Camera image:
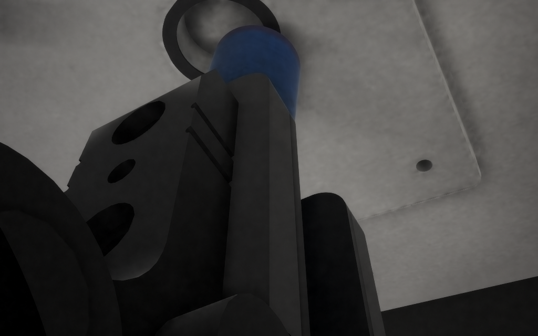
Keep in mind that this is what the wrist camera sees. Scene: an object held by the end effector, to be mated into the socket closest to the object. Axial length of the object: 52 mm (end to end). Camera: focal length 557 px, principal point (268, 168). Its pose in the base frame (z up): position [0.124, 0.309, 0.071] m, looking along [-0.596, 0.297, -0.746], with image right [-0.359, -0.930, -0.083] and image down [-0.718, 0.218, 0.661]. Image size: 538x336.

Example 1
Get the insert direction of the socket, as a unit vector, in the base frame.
[0.00, 0.00, -1.00]
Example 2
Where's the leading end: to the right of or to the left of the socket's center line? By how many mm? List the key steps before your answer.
Leading end at (257, 64), socket at (221, 40)
Gap along the axis ≈ 4.8 mm
Pushed straight in, it lands at (260, 51)
Its miss has a component of 39.6 px to the right
Scale that way ≈ 5.37 px/mm
Offset = 39.6 / 5.37 = 7.4 mm
Final answer: Right, 7.4 mm
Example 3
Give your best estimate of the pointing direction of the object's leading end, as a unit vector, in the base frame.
[0.00, -0.02, -1.00]
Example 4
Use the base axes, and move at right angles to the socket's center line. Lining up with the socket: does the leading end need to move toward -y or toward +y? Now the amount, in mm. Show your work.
Move to the right ≈ -7.4 mm, along [-0.58, -0.82, 0.00]
Move away from the viewer ≈ 0.0 mm, along [-0.82, 0.58, 0.00]
y: -7.4 × -0.82 + 0.0 × 0.58 = 6.1 mm
Final answer: +y, 6.1 mm
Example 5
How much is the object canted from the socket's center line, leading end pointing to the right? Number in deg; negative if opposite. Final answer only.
+1
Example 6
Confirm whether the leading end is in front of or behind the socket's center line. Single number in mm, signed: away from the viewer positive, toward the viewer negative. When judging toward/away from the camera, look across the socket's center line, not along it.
0.0
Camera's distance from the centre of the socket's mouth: 10.7 cm
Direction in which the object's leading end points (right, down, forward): [0.10, -0.66, 0.74]
